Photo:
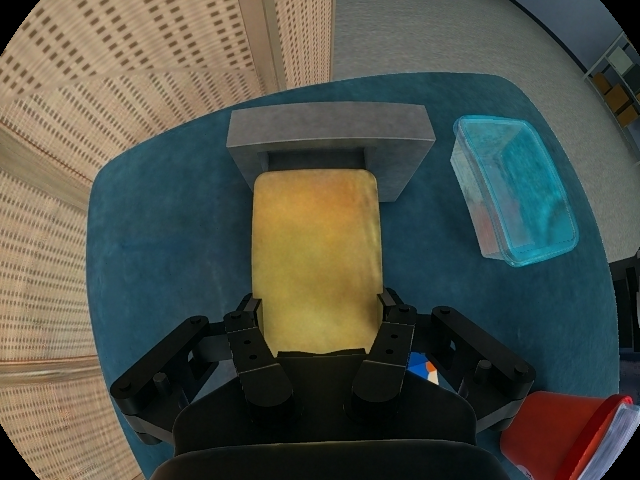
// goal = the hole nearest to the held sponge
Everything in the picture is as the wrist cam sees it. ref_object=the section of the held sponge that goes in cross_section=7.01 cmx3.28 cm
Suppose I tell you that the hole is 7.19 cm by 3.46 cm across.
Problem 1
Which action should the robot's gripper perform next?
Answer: Swing the held sponge's rear end 5° closer to the camera, pivoting on its leading end. Move the held sponge 2.2 mm right. Then slide it straight in.

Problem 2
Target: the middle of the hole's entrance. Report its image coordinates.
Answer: (316, 162)

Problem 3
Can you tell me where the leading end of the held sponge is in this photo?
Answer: (314, 179)

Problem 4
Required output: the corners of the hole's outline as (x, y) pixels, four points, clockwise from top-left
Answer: (255, 152), (377, 146), (367, 174), (266, 179)

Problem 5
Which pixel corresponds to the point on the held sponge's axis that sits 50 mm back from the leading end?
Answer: (317, 259)

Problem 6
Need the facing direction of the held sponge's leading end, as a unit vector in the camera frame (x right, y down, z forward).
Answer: [-0.04, -0.99, 0.15]

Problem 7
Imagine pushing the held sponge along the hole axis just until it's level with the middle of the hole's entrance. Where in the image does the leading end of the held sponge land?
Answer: (313, 163)

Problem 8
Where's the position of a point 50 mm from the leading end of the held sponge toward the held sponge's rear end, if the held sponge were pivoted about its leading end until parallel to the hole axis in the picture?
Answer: (318, 258)
